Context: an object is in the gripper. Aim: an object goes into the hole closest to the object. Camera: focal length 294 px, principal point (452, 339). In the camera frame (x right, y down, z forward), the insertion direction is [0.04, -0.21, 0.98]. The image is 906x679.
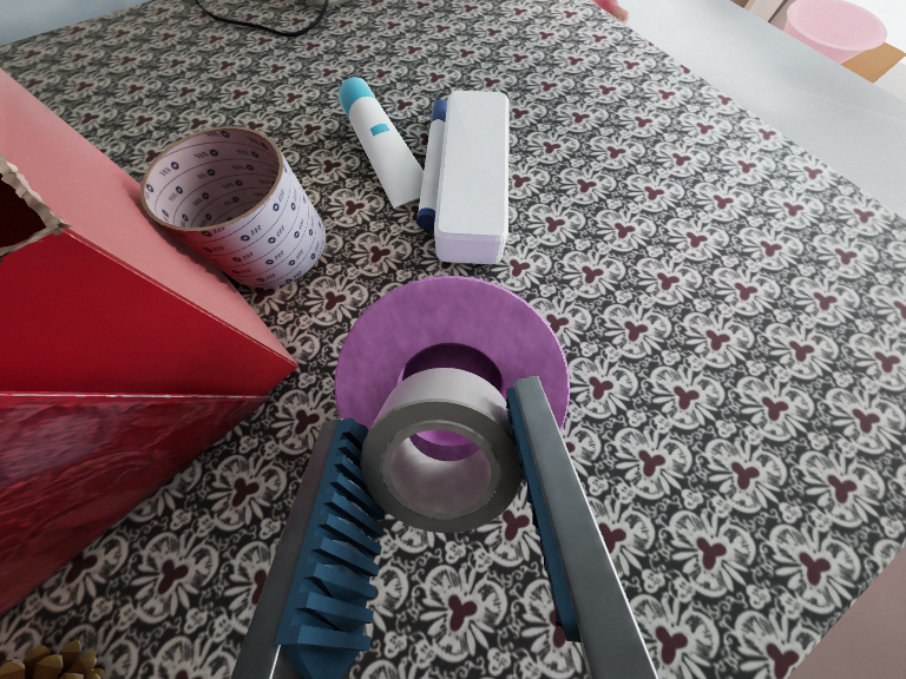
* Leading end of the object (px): (446, 427)
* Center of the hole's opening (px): (450, 396)
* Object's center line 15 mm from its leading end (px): (441, 462)
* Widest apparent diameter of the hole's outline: 110 px
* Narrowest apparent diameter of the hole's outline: 103 px
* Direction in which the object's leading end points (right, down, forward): [0.06, -0.30, 0.95]
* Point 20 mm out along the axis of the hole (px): (447, 423)
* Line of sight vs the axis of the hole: 23.2 deg
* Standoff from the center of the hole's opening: 19.4 mm
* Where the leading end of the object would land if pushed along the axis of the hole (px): (449, 401)
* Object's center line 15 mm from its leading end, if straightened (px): (442, 457)
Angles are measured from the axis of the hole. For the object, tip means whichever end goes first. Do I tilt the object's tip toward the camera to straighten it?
No.
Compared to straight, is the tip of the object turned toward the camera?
Yes
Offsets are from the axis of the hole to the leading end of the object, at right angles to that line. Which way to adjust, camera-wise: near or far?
Near.
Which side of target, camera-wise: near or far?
Far.
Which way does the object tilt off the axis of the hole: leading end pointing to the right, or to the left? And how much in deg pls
Right, 1.0 deg
